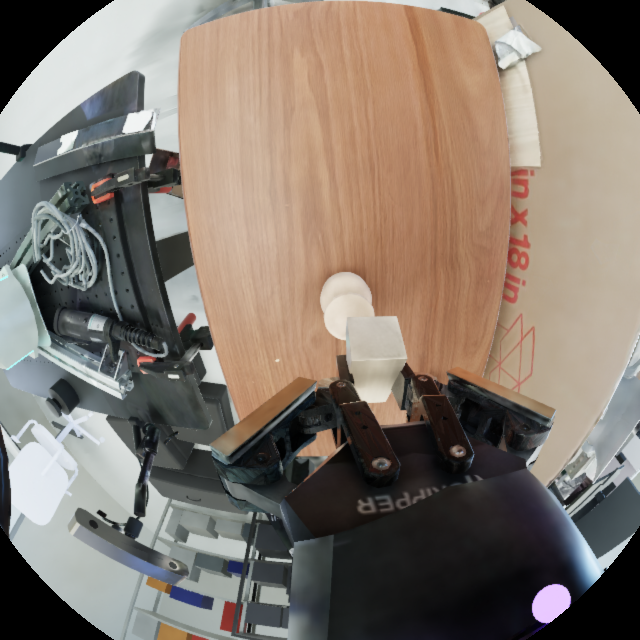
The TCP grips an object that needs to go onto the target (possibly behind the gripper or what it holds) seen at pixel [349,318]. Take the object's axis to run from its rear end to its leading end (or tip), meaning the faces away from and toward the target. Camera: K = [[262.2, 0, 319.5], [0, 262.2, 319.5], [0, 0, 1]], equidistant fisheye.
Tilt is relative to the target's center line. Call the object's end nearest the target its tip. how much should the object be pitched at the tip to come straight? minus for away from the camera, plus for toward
-26°

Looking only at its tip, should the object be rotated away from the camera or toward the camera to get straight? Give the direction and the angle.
Away from the camera, 26°

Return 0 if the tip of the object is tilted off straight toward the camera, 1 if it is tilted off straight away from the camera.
0

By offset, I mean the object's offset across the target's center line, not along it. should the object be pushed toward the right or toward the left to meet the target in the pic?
toward the left

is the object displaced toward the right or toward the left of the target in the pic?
toward the right

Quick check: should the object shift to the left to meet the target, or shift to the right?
It should shift to the left.

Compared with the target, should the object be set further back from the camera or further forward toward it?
Further forward
